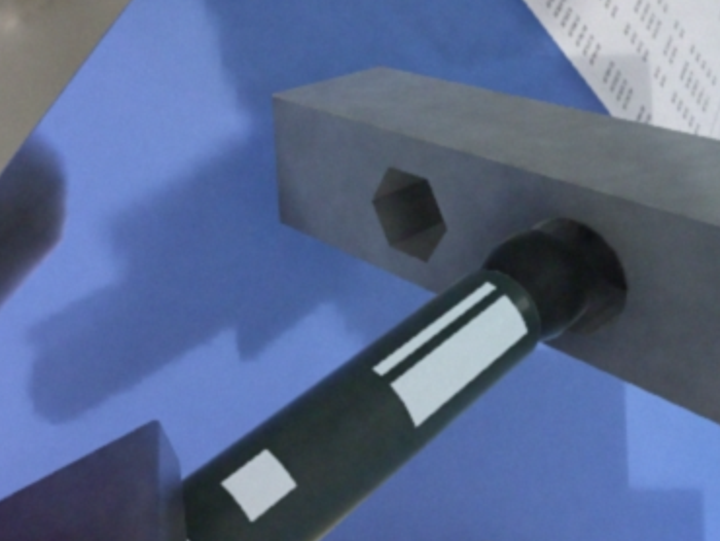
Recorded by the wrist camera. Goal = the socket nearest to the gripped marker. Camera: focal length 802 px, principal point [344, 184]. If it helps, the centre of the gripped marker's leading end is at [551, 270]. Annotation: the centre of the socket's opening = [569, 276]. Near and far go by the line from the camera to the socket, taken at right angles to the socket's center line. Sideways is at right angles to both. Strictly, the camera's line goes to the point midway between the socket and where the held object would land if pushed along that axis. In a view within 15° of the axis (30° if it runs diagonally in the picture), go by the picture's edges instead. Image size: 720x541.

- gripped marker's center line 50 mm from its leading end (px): [340, 439]
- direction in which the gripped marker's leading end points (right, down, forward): [0.71, -0.39, 0.58]
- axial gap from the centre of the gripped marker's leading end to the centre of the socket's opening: 3.6 mm
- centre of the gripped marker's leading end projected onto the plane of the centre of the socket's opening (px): [562, 263]

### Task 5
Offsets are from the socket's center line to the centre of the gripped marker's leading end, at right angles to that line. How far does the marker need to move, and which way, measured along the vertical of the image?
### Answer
2.4 mm toward the bottom

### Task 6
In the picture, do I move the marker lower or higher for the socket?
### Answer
Move it lower in the picture.

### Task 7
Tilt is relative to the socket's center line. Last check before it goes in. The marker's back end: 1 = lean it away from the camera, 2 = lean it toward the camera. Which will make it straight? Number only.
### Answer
2

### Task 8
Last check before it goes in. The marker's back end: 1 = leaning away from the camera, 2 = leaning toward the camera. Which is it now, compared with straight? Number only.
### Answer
1

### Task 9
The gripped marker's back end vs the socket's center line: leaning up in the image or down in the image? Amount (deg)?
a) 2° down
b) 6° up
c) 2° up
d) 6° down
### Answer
d

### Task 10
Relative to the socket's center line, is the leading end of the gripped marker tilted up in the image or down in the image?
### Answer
up
